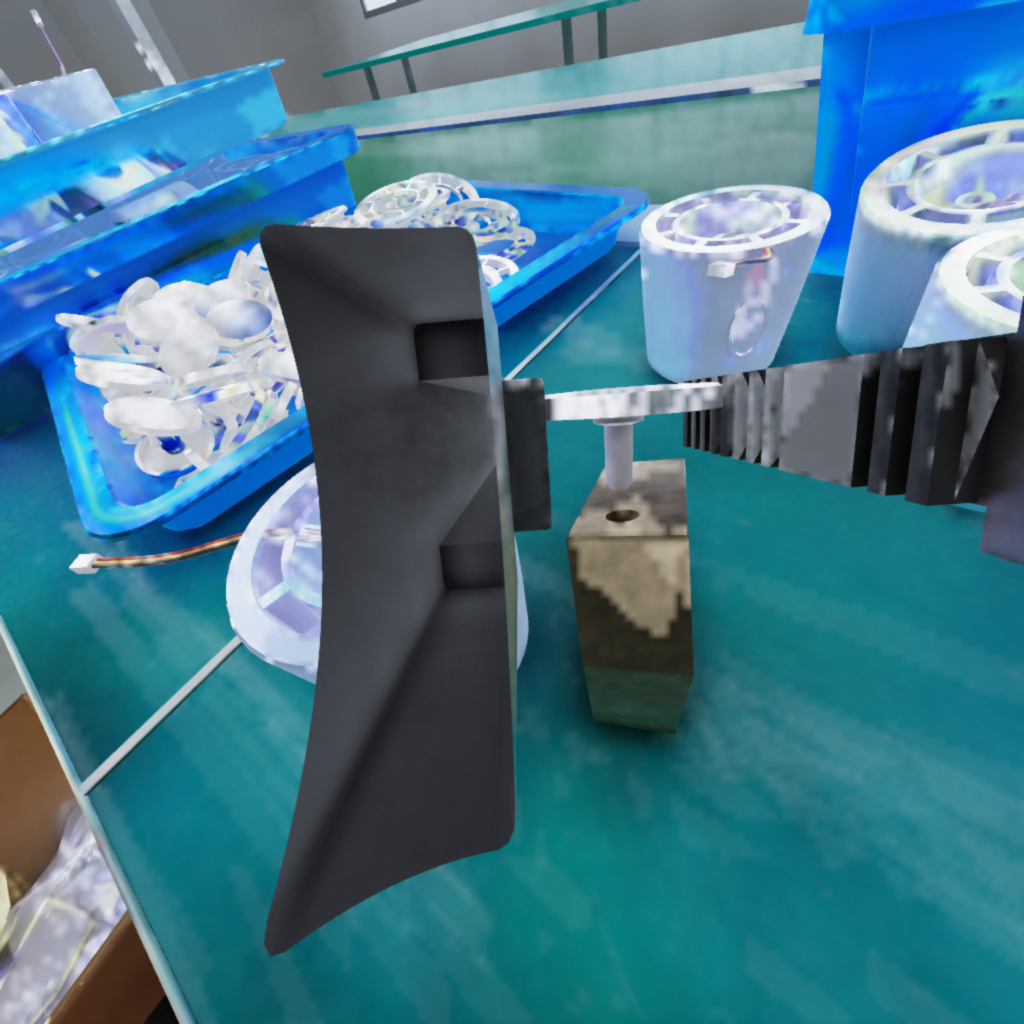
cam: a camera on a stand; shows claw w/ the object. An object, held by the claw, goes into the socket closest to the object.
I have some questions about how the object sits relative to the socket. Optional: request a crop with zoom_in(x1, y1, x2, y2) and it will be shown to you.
zoom_in(530, 350, 750, 570)
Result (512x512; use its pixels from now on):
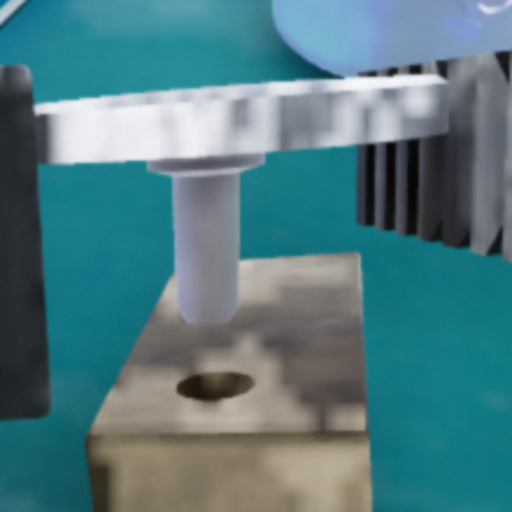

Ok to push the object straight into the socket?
Not yet. Tilt the object's tail end 4° to the left and 6° toward the viewer, pivoting on its leading end. Shift the object 1.9 mm toward the viewer. Then guide it straight in.

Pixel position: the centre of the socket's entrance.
[215, 385]

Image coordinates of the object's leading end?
[208, 320]

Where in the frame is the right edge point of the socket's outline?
[255, 382]

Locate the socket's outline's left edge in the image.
[175, 388]

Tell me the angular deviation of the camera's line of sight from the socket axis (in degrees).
69

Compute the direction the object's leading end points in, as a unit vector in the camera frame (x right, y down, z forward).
[0.07, 0.97, 0.24]

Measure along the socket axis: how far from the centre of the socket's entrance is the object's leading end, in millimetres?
4.6 mm

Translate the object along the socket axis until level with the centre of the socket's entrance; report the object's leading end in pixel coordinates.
[213, 376]
